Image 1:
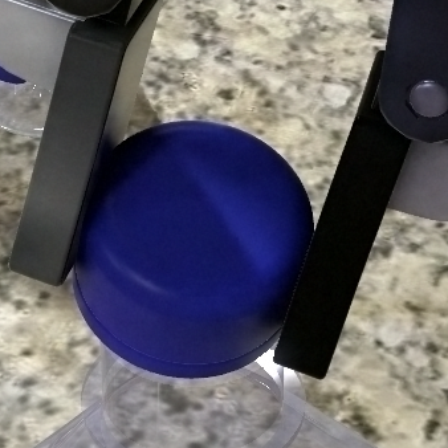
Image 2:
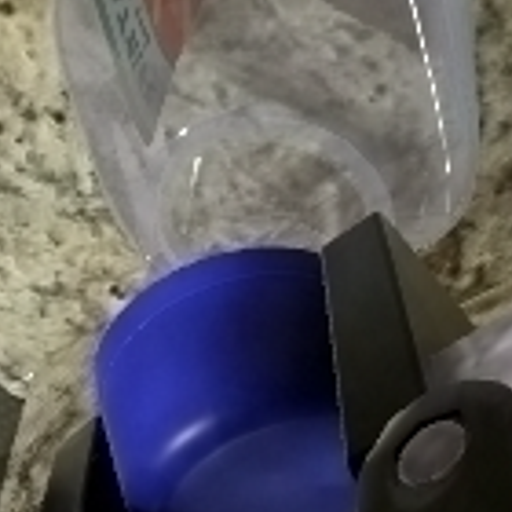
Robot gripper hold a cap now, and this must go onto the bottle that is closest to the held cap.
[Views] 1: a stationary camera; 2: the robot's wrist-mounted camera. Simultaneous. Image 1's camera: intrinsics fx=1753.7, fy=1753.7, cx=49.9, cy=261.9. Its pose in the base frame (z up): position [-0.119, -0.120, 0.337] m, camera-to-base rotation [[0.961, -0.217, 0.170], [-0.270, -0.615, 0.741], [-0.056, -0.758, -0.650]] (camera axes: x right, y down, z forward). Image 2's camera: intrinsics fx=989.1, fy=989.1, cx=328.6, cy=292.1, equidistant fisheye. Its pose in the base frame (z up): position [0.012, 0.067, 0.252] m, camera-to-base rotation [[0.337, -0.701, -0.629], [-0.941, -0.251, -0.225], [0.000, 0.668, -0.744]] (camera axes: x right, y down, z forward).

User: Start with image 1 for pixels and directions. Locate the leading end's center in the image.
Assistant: (183, 279)

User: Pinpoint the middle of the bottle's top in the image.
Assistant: (191, 321)

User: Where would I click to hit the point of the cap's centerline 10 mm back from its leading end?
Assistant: (193, 240)

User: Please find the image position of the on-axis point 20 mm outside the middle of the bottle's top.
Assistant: (191, 209)

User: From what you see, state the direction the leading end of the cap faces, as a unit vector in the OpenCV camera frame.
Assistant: [-0.07, 0.52, 0.85]

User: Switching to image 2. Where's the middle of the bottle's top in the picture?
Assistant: (254, 307)

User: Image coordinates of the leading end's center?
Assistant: (236, 353)

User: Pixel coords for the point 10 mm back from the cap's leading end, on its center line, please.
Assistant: (263, 426)

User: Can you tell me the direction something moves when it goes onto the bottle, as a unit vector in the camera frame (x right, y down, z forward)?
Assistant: [0.00, -0.67, 0.74]

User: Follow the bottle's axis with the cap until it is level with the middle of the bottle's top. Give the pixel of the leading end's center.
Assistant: (240, 309)

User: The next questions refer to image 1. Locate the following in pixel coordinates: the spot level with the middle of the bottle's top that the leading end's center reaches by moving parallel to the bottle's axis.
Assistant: (184, 316)

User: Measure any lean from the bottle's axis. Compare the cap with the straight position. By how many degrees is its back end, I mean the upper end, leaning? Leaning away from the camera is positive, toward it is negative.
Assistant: -18°

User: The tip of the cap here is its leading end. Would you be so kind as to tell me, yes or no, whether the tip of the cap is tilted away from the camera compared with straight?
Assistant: Yes

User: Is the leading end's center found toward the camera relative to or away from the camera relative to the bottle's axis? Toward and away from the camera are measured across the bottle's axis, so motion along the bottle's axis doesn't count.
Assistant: Away

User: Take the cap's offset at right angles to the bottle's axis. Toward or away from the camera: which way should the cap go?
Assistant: Toward the camera

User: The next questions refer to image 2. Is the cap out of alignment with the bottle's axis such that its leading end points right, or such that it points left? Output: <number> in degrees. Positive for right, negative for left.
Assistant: -19

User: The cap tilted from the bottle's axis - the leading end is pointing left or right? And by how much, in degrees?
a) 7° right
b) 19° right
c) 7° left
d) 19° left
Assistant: d

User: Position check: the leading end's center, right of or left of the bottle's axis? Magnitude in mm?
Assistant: 1.5 mm left

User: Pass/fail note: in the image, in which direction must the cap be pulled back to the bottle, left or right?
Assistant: Right

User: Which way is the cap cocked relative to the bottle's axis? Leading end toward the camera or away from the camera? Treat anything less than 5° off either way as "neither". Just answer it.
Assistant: neither
